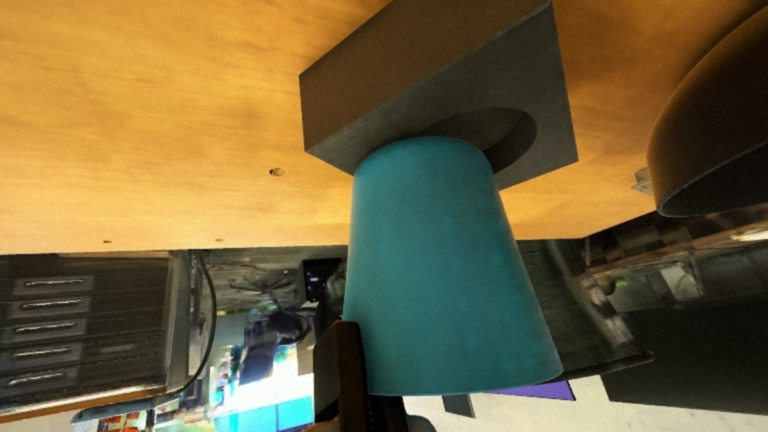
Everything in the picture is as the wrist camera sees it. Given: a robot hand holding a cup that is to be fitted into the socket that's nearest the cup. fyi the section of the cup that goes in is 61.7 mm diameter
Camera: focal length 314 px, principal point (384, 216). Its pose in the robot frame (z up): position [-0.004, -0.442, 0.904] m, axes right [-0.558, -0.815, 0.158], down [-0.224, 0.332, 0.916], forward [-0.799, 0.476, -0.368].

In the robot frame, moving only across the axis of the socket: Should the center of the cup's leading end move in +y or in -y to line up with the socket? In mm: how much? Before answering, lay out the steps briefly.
Move right ≈ 20.6 mm, along [-0.30, -0.95, 0.00]
Move away from the camera ≈ 6.5 mm, along [-0.95, 0.30, 0.00]
y: 20.6 × -0.95 + 6.5 × 0.3 = -17.6 mm
Answer: -y, 17.6 mm
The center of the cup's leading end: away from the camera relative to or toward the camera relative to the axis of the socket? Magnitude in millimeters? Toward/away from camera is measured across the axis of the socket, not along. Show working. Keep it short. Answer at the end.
Leading end at (418, 167), socket at (463, 156)
Gap along the axis ≈ 2.8 mm
Pushed straight in, it lands at (417, 162)
Its miss has a component of 7.1 px toward the camera
Scale that way ≈ 1.08 px/mm
Offset = 7.1 / 1.08 = 6.6 mm
Answer: Toward, 6.6 mm
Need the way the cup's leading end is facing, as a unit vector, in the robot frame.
[-0.01, -0.09, -1.00]
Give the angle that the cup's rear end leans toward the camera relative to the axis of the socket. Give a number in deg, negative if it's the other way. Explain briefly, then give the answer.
If it were straight, the cup would be seen about 61° from end-on
It's seen about 63° from end-on
Its rear end leans 63 - 61 = 2° away from the camera, so its leading end points toward the camera
Answer: -2
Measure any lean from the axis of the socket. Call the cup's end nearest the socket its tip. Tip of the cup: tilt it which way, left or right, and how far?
5° to the left
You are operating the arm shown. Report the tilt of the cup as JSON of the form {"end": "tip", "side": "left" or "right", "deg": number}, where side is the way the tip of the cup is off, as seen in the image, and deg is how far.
{"end": "tip", "side": "right", "deg": 5}
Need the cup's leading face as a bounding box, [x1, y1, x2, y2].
[358, 133, 480, 191]
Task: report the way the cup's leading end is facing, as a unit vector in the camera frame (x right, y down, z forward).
[-0.08, -0.94, 0.33]
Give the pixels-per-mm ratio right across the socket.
2.3
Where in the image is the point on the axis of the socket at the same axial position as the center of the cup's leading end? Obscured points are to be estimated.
(464, 161)
